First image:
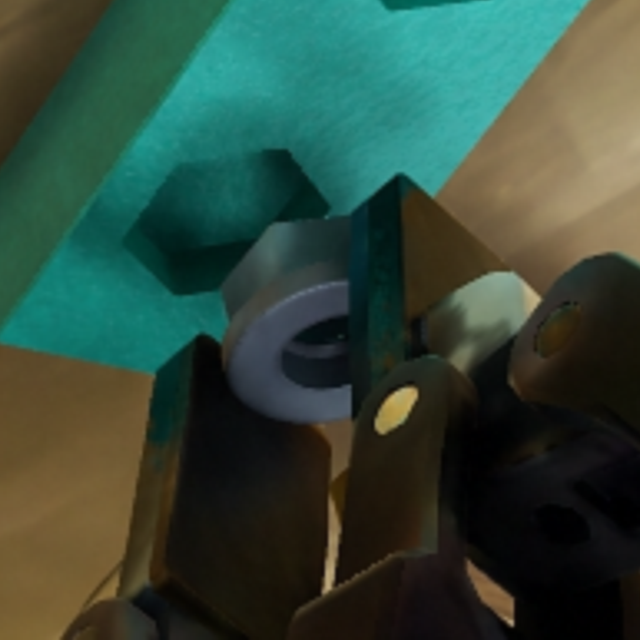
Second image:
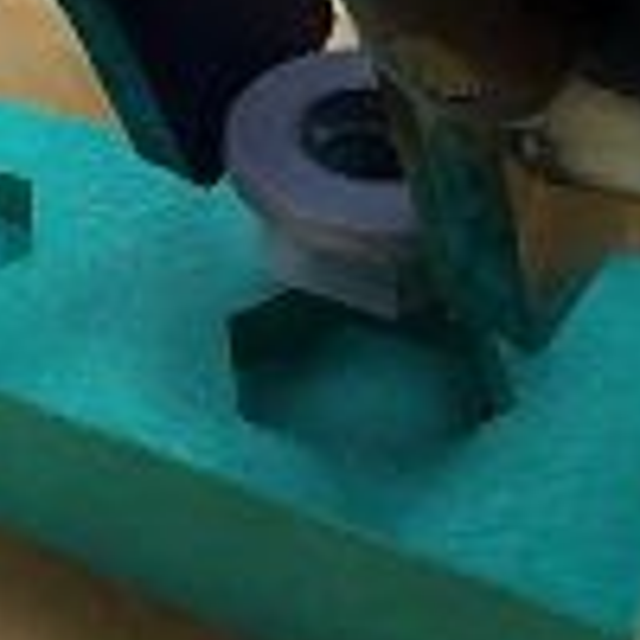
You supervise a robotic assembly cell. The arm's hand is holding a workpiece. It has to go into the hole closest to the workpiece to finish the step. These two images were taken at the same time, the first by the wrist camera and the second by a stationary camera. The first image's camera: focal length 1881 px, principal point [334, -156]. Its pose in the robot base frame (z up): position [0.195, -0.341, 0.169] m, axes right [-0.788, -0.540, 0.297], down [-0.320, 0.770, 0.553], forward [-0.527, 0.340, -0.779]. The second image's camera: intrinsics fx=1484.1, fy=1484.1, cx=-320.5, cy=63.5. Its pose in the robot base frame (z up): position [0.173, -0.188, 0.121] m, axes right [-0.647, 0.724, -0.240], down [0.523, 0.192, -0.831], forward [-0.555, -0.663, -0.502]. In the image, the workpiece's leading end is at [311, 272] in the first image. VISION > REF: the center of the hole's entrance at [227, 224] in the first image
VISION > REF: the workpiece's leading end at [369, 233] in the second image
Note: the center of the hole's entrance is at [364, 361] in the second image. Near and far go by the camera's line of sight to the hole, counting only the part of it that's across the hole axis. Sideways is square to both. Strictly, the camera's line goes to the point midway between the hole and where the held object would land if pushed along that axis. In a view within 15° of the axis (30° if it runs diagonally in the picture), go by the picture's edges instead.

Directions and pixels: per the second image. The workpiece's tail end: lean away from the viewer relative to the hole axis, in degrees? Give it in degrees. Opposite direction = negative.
-4

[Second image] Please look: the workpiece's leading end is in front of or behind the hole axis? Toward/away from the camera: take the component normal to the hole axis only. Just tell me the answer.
Behind

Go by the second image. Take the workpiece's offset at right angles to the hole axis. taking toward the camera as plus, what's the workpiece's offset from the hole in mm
-8.0 mm
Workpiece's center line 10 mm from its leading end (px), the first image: [330, 341]
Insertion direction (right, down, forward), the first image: [-0.30, -0.55, 0.78]
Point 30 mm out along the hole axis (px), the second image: [361, 78]
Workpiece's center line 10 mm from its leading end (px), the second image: [373, 148]
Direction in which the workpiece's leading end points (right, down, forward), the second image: [0.23, 0.79, 0.57]
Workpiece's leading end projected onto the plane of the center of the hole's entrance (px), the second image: [370, 299]
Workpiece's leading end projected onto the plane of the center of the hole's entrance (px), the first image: [292, 224]
